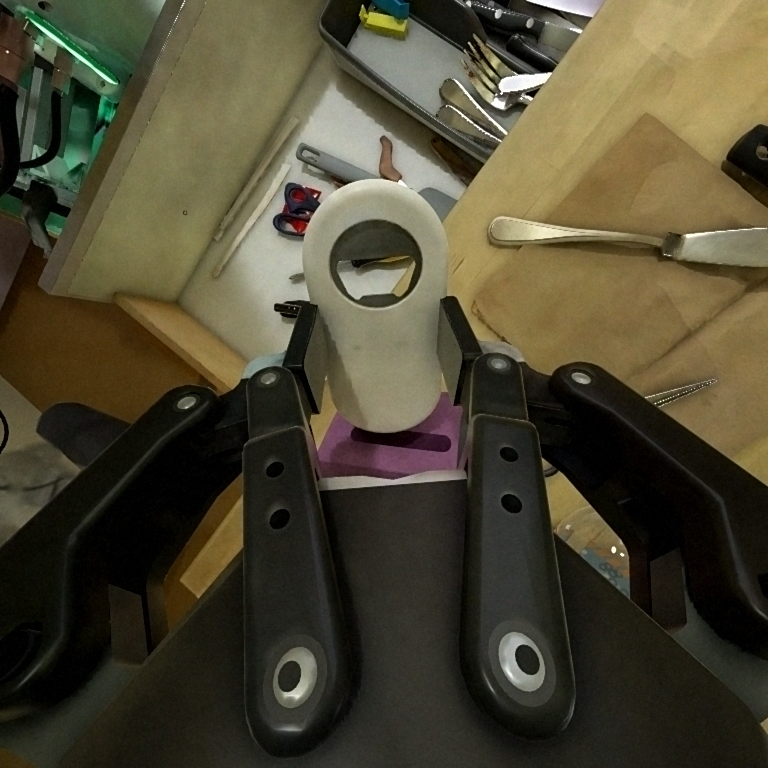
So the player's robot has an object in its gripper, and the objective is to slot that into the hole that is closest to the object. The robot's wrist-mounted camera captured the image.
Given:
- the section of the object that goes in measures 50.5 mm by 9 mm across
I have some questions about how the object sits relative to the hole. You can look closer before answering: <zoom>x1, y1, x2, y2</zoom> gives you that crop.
<zoom>130, 10, 600, 480</zoom>
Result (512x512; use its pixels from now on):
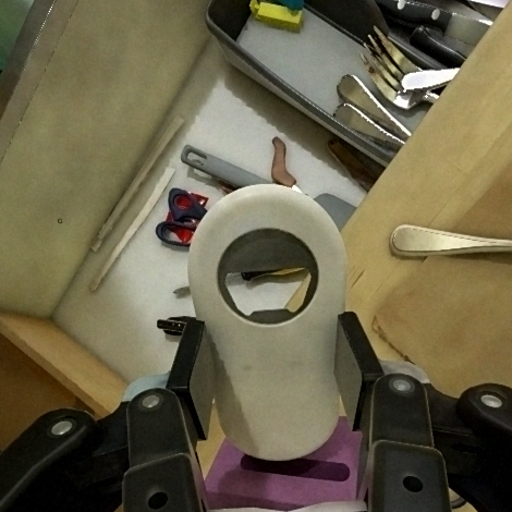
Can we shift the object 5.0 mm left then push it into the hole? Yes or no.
No. That move goes the wrong way. Swing the object's back end 2.0 deg toward the camera, pivoting on its leading end. Turn it 13.9 deg clockwise, as seen from its back end. Move the object 5.0 mm right. Then slide it straight in.
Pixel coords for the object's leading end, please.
(281, 457)
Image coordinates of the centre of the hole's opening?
(293, 466)
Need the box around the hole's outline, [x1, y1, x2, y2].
[240, 453, 350, 481]
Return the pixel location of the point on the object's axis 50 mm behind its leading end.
(274, 362)
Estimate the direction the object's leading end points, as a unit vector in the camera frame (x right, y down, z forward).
[0.07, 0.80, 0.59]
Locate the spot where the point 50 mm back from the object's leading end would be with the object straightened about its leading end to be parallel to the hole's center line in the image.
(273, 364)
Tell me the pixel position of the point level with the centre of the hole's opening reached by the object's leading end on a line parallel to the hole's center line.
(282, 467)
